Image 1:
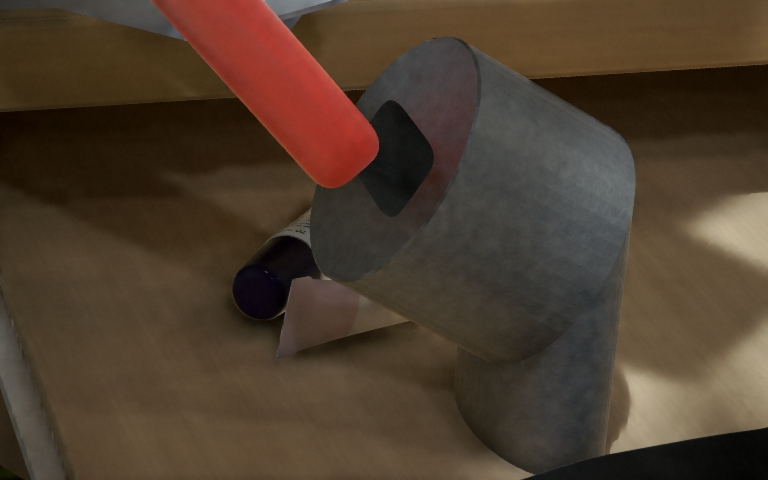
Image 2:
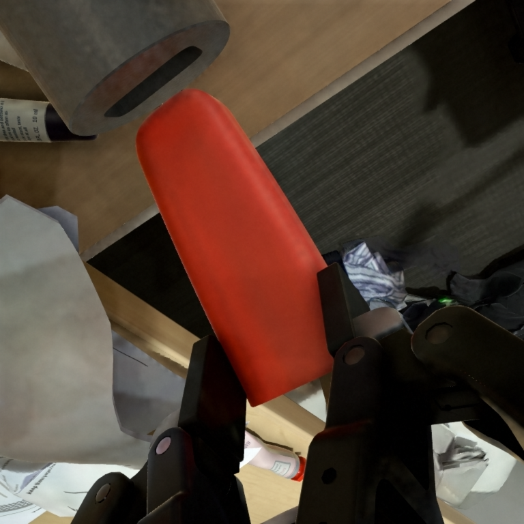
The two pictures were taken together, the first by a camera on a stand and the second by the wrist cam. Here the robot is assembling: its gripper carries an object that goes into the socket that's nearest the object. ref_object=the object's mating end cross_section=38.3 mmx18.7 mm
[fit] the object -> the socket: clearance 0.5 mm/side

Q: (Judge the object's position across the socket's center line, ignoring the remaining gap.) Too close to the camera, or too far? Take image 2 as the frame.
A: Too far.

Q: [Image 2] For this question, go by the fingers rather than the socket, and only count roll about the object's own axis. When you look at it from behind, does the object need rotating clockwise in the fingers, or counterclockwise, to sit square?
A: clockwise

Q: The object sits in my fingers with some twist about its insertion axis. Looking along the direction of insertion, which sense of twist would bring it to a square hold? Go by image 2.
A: Clockwise

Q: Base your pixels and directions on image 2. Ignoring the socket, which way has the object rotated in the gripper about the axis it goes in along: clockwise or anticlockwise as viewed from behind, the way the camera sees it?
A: anticlockwise

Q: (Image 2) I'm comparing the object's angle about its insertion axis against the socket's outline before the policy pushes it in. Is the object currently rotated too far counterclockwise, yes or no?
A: Yes.

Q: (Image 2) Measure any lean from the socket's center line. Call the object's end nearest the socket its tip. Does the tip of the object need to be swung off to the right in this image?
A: No.

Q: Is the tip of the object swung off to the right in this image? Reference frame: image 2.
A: Yes.

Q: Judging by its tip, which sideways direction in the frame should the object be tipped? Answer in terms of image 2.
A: Left

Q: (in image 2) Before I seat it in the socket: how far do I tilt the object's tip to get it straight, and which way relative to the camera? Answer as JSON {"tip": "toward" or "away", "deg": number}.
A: {"tip": "toward", "deg": 17}

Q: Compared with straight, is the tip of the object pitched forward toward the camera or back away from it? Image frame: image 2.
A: The tip is pitched back away from the camera.
